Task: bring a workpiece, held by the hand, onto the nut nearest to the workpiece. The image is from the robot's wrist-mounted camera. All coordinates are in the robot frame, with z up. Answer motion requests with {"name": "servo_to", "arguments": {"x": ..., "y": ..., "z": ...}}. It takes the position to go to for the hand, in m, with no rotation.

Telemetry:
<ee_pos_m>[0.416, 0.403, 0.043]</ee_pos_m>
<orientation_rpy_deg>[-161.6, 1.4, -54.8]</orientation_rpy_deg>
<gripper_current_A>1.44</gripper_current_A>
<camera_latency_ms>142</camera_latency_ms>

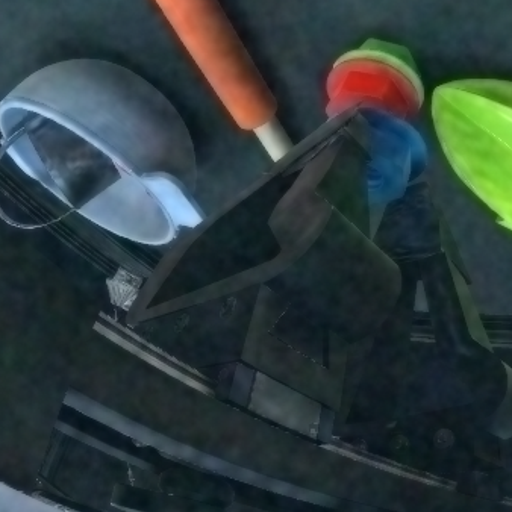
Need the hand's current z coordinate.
0.043
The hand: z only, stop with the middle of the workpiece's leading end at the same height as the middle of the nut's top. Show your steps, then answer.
Now at [0.416, 0.403, 0.043]
Move by [0.000, 0.000, -0.013]
x: 0.416 + 0.000 = 0.416
y: 0.403 + 0.000 = 0.403
z: 0.043 - 0.013 = 0.030
=> {"name": "servo_to", "arguments": {"x": 0.416, "y": 0.403, "z": 0.030}}
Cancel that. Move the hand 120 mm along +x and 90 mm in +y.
{"name": "servo_to", "arguments": {"x": 0.536, "y": 0.493, "z": 0.043}}
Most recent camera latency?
142 ms
